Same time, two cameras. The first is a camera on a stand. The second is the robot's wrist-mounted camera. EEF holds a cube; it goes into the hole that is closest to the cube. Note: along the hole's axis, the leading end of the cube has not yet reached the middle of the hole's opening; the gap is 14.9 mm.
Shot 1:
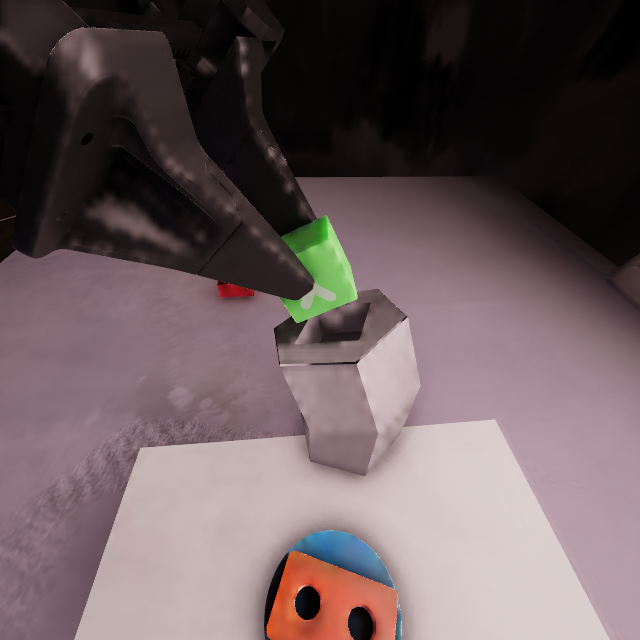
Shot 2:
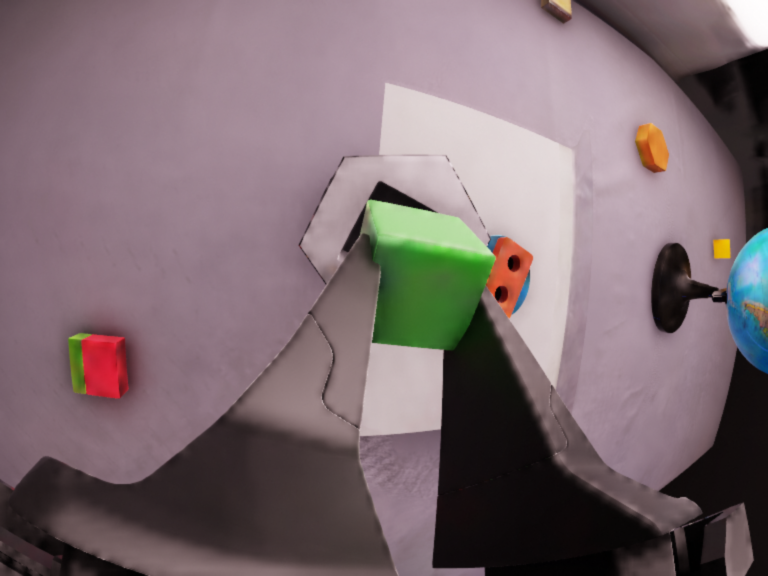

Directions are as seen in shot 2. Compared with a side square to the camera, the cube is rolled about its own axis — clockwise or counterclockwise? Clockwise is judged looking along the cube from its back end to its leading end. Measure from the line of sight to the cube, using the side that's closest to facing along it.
Clockwise
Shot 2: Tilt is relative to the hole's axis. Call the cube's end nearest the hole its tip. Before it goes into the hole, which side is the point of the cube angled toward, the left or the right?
It's angled toward the left.
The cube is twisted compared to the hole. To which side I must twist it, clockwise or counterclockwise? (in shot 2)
Clockwise
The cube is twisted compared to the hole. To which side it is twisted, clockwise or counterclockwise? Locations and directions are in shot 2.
Counterclockwise
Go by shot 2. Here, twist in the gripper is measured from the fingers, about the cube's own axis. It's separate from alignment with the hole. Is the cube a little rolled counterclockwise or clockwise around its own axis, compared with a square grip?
Counterclockwise
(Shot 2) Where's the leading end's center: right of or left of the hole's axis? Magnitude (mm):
Right, 1 mm
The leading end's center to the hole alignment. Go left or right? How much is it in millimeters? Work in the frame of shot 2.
Left, 1 mm
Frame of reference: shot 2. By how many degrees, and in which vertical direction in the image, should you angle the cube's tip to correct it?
10° down
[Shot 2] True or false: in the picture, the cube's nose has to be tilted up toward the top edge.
False
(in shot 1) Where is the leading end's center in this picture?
(325, 294)
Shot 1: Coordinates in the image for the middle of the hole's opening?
(334, 322)
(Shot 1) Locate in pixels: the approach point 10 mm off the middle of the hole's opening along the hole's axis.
(327, 303)
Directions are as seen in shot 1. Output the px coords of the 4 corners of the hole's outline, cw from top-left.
(314, 308), (371, 302), (359, 340), (294, 344)
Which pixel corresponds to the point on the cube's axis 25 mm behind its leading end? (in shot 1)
(298, 245)
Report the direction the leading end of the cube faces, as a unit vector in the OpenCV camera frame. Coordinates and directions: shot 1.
[0.43, 0.72, 0.54]
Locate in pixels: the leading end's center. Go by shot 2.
(403, 251)
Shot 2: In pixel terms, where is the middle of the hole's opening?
(397, 241)
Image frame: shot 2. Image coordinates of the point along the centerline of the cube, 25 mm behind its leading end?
(422, 296)
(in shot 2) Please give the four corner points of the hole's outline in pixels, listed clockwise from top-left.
(378, 179), (457, 224), (413, 298), (336, 259)
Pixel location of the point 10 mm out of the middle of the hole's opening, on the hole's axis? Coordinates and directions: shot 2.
(400, 248)
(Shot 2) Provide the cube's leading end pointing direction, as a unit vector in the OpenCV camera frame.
[-0.12, -0.49, 0.86]
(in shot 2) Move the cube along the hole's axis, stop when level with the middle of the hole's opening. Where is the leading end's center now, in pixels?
(398, 240)
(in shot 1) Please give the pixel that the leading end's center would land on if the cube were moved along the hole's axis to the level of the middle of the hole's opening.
(334, 322)
